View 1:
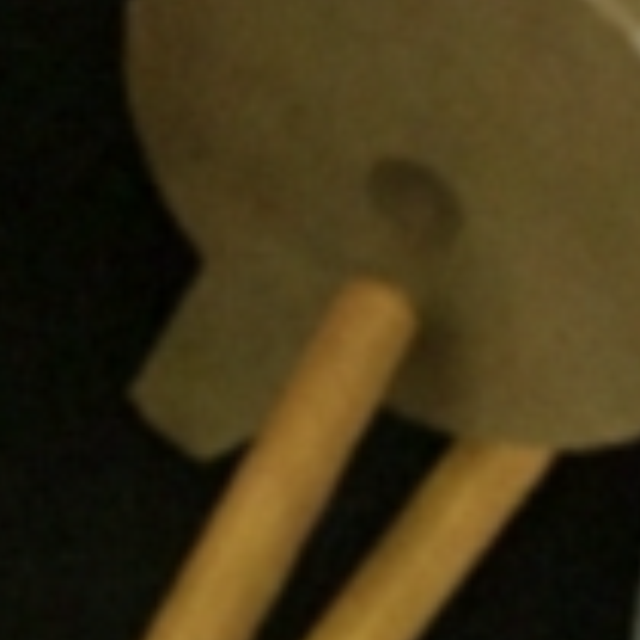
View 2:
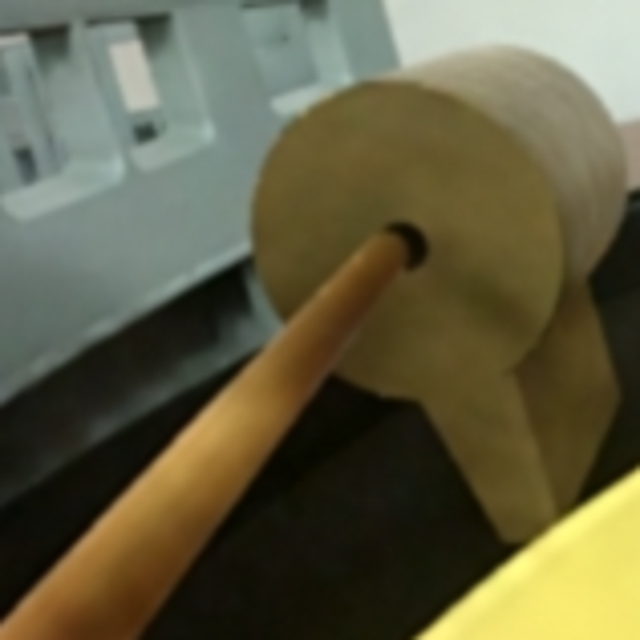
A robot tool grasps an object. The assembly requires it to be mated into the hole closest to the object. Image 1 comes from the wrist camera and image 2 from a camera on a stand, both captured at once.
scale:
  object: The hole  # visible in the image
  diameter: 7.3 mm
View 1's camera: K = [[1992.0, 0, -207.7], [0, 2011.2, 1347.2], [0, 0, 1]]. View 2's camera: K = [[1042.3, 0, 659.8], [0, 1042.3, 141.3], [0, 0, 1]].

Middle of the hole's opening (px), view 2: (402, 246)
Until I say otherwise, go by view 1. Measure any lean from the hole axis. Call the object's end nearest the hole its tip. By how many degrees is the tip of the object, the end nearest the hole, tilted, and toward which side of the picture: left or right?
6° to the left
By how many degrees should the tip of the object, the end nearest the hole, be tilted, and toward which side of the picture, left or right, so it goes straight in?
6° to the right
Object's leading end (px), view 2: (389, 250)
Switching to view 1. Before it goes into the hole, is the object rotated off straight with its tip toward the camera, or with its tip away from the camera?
It's rotated with its tip toward the camera.
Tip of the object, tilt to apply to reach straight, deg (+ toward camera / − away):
-6°
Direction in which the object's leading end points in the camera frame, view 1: [0.48, -0.87, -0.10]
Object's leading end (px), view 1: (384, 296)
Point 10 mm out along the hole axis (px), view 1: (330, 329)
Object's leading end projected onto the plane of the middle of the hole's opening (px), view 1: (441, 211)
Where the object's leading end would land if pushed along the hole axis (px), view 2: (409, 235)
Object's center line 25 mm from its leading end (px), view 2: (324, 328)
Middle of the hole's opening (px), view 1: (414, 202)
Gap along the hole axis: 6.7 mm
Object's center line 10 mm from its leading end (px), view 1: (308, 437)
